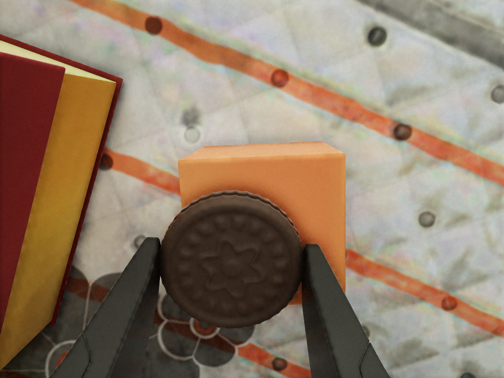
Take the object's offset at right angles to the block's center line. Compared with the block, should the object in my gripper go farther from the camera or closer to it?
It should go closer to the camera.
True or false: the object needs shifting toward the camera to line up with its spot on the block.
True
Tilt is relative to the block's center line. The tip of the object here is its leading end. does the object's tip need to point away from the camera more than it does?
yes
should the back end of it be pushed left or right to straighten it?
left
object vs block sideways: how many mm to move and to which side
10.1 mm, right
